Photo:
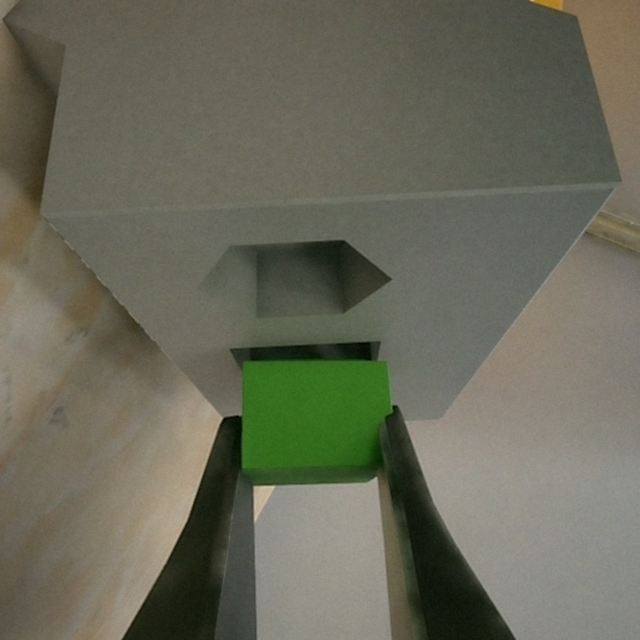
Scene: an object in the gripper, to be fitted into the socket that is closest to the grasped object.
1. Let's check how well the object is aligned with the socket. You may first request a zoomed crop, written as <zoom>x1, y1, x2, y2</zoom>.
<zoom>100, 210, 390, 500</zoom>
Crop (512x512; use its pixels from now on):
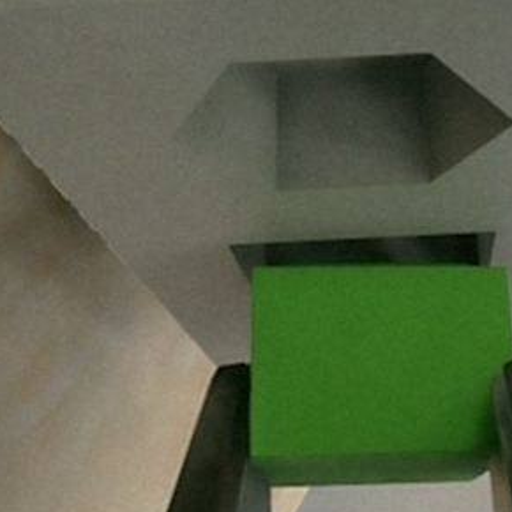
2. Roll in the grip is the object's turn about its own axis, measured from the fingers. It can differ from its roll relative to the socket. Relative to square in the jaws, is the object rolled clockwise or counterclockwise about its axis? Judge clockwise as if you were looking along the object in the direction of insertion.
Clockwise
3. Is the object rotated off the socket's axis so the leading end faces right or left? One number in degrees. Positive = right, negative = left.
0
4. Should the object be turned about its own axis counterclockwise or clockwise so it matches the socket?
Counterclockwise
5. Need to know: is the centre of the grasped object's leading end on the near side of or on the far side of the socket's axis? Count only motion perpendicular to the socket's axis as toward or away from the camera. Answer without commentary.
Near side
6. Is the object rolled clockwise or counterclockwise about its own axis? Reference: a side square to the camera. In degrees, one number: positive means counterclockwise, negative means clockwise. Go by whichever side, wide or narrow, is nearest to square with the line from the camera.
-6
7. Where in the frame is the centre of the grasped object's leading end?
(368,291)
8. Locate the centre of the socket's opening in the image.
(368,277)
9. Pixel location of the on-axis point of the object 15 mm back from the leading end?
(372,401)
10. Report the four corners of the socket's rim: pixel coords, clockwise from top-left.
(227,244), (496,231), (482,303), (265,313)
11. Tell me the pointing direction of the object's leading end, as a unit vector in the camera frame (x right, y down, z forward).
[-0.04, -0.93, 0.38]
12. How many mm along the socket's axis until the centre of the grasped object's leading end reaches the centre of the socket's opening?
2.6 mm
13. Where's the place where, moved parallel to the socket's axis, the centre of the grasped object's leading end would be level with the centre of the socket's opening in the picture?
(367,273)
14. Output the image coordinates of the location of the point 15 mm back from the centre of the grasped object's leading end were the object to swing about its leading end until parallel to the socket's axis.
(372,402)
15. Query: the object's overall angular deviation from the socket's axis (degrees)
1
